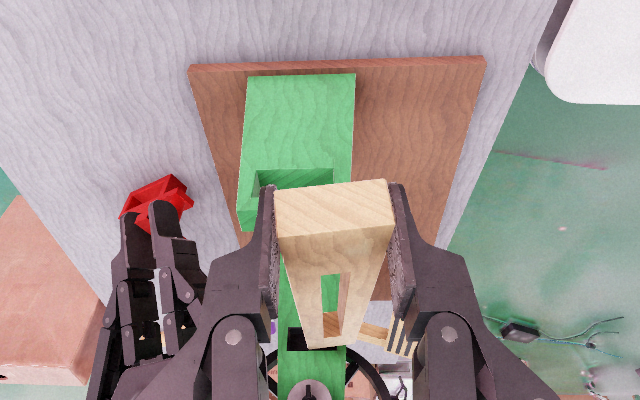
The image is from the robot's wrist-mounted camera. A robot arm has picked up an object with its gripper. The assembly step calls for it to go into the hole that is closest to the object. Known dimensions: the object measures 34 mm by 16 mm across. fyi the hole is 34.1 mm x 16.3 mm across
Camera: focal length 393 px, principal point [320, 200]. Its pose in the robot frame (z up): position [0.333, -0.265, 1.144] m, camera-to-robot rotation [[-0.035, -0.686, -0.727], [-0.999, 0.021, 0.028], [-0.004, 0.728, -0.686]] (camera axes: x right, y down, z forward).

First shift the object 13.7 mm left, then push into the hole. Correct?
Not yet. Swing the object's back end 14.0° away from the camera, pivoting on its leading end. Roll it 6.5° clockwise, as seen from its back end. Then make that move, and guide it straight in.
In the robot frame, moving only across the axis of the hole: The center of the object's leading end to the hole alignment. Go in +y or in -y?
+y
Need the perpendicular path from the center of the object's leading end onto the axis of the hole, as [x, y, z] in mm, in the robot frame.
[0.0, 13.6, 1.4]
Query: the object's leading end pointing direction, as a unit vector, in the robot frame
[-0.97, 0.02, -0.24]
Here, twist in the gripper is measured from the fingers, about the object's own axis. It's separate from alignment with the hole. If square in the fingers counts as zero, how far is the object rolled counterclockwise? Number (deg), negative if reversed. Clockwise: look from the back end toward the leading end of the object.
5.9
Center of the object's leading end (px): [330, 335]
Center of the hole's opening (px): [311, 338]
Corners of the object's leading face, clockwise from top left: [305, 326], [351, 321], [355, 343], [308, 349]
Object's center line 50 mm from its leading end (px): [330, 319]
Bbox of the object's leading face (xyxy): [305, 321, 355, 349]
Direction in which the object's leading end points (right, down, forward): [0.02, 0.49, 0.87]
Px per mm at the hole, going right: 1.4
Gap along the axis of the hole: 2.2 mm
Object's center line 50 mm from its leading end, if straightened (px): [329, 300]
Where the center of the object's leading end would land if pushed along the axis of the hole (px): [330, 336]
